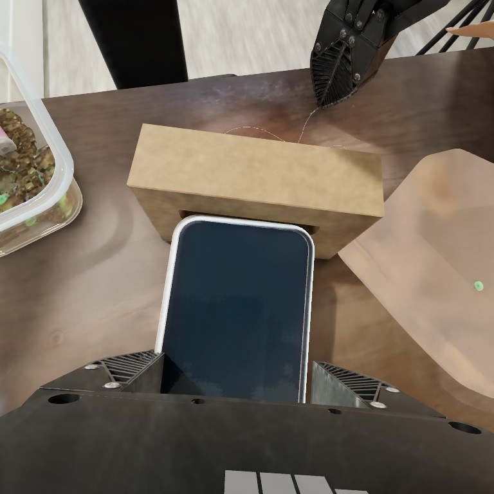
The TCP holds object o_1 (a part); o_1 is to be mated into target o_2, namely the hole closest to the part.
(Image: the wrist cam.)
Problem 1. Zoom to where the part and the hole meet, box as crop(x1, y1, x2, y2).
crop(90, 194, 390, 494)
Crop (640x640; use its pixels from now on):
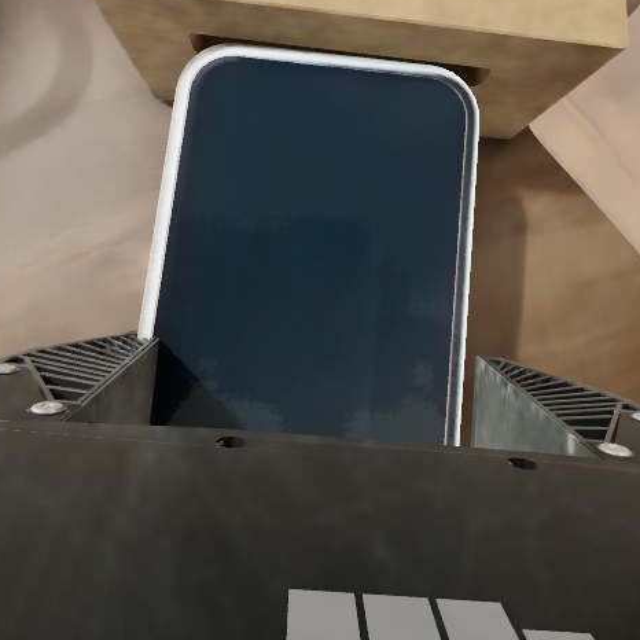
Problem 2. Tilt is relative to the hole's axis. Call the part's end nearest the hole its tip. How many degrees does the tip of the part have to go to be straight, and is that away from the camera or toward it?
8°, away from the camera
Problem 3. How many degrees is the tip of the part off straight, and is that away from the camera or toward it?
8°, toward the camera
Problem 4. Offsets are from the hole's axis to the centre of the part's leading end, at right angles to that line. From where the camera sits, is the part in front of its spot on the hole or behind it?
in front
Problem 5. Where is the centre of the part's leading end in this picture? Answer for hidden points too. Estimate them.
(334, 57)
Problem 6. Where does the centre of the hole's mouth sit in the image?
(339, 61)
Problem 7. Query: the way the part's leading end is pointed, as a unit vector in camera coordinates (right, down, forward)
[0.11, -0.98, 0.18]
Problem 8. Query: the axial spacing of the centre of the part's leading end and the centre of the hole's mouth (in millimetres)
1.5
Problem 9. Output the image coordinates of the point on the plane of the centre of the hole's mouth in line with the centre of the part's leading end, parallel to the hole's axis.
(334, 52)
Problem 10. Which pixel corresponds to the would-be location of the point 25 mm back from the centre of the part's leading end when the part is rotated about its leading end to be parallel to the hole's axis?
(324, 145)
